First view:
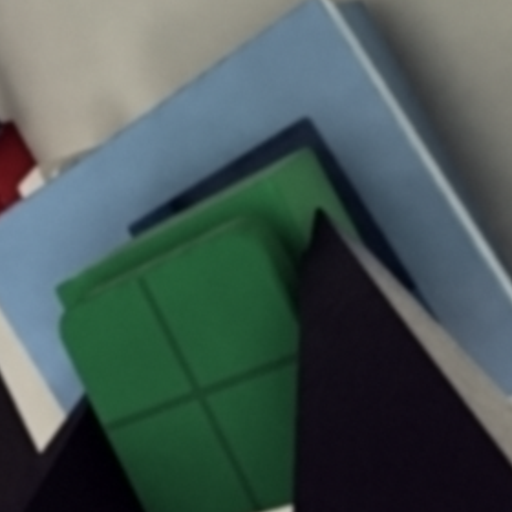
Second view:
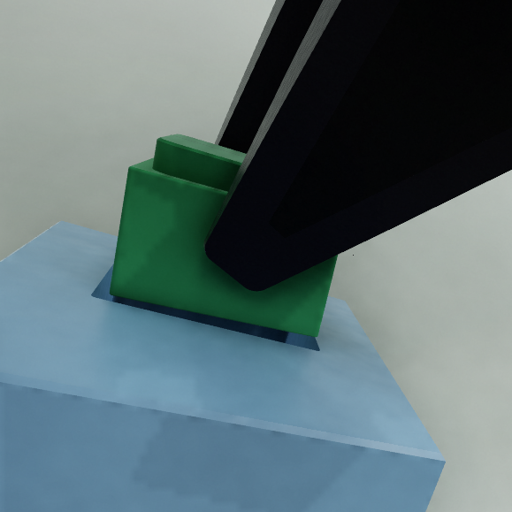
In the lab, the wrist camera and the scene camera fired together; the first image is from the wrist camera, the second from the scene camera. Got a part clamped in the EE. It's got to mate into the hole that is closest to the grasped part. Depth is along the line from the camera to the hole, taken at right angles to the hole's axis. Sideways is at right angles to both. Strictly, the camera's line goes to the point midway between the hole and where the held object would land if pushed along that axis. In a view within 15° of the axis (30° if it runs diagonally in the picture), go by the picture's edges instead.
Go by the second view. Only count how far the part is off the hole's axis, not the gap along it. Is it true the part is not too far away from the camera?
Yes
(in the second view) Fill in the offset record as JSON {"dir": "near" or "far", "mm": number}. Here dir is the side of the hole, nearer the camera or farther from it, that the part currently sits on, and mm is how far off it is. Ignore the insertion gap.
{"dir": "near", "mm": 1.1}
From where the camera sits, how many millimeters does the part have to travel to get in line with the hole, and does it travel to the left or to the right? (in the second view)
1.3 mm, to the left
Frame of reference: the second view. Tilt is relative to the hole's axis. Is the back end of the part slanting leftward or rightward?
It slants leftward.
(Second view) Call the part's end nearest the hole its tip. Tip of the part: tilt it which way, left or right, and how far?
3° to the left
